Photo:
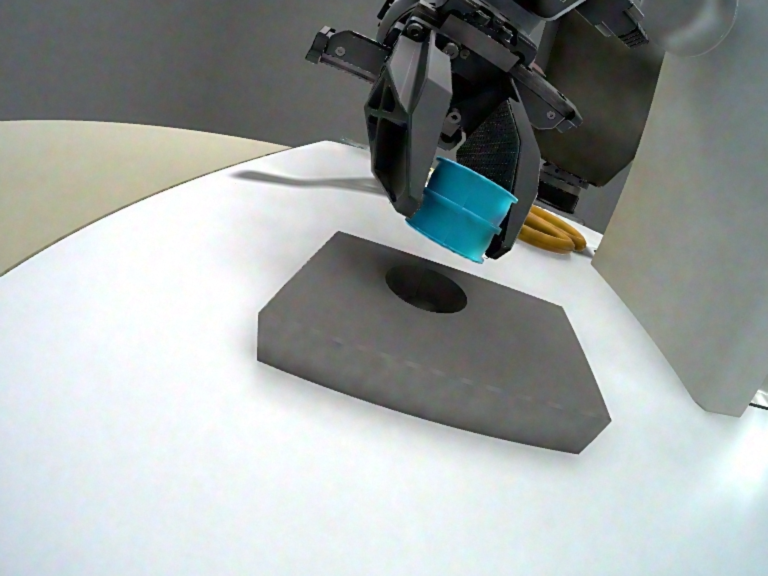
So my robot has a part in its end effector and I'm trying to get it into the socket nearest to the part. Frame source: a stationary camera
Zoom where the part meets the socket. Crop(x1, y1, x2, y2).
crop(280, 140, 540, 400)
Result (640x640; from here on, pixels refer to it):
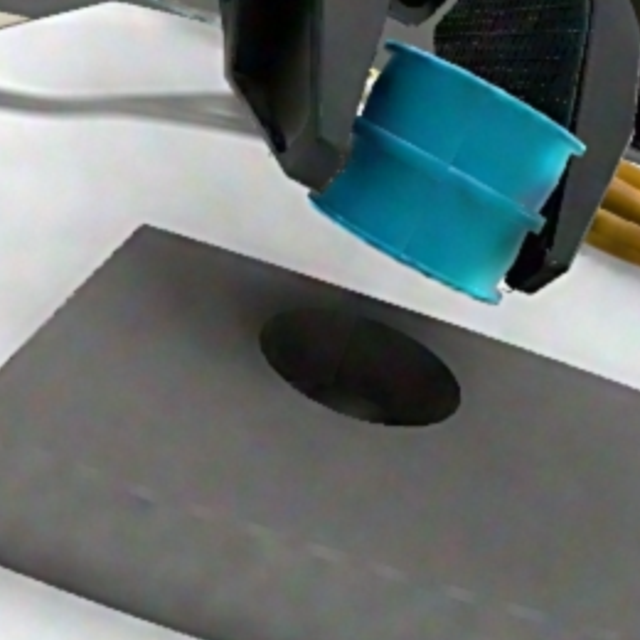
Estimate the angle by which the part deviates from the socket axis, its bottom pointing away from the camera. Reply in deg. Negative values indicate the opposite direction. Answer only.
-12
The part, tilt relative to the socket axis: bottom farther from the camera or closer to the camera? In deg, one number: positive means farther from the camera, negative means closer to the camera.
-12
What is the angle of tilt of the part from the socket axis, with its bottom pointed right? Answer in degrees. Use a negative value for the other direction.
-9
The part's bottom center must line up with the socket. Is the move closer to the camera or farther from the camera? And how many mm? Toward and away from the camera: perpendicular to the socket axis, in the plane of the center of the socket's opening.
0.0 mm
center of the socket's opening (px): (361, 362)
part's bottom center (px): (403, 247)
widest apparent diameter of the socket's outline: 213 px
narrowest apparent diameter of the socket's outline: 99 px
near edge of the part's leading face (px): (401, 264)
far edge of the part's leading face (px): (405, 234)
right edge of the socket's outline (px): (461, 399)
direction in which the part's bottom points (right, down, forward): [-0.44, 0.84, 0.33]
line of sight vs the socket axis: 63 deg
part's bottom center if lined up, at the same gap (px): (404, 247)
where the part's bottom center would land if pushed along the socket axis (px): (361, 362)
